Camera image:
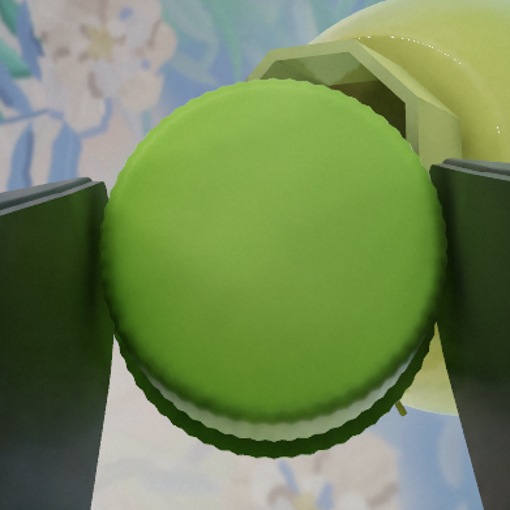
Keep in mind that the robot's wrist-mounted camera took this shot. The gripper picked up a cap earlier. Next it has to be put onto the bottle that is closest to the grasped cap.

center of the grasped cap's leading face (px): (274, 287)
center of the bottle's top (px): (312, 152)
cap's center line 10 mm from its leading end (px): (274, 265)
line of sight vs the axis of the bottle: 26.1 deg
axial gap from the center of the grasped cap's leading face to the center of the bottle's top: 10.5 mm
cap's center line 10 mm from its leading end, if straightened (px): (225, 284)
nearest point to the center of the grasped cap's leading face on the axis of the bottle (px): (270, 139)
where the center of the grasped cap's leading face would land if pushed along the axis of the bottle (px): (317, 289)
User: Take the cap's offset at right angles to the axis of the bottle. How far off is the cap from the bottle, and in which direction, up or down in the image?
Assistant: 14.6 mm down
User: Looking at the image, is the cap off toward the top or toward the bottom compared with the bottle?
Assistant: It's off toward the bottom of the image.
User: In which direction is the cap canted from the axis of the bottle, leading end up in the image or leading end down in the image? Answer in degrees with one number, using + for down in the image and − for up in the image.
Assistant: 15.0
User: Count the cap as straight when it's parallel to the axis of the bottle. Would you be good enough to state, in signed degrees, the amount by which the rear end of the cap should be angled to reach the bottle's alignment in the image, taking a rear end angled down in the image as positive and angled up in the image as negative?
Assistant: +15.0°
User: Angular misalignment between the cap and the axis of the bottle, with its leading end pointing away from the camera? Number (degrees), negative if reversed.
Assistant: 24.3
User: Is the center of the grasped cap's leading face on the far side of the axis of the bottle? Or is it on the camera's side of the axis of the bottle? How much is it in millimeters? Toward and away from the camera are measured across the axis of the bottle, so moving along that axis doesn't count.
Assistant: 3.5 mm to the camera's side
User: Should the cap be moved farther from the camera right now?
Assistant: Yes
